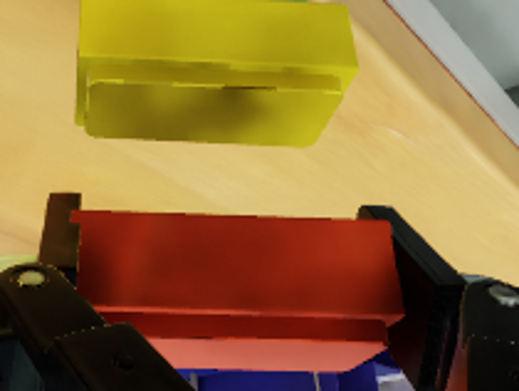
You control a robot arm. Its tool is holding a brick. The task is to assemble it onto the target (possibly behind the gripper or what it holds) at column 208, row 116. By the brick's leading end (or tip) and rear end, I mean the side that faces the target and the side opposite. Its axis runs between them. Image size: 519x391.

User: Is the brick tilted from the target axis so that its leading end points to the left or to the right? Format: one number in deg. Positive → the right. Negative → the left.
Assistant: -1
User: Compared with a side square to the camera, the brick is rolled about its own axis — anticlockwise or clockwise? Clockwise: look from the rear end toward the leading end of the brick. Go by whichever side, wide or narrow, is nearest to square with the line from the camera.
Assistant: clockwise
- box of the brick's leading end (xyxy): [68, 208, 390, 269]
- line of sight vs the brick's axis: 70°
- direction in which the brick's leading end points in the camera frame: [0.02, -0.86, 0.51]
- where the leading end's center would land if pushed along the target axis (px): (209, 116)
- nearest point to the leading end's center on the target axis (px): (215, 242)
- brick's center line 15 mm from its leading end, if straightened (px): (220, 311)
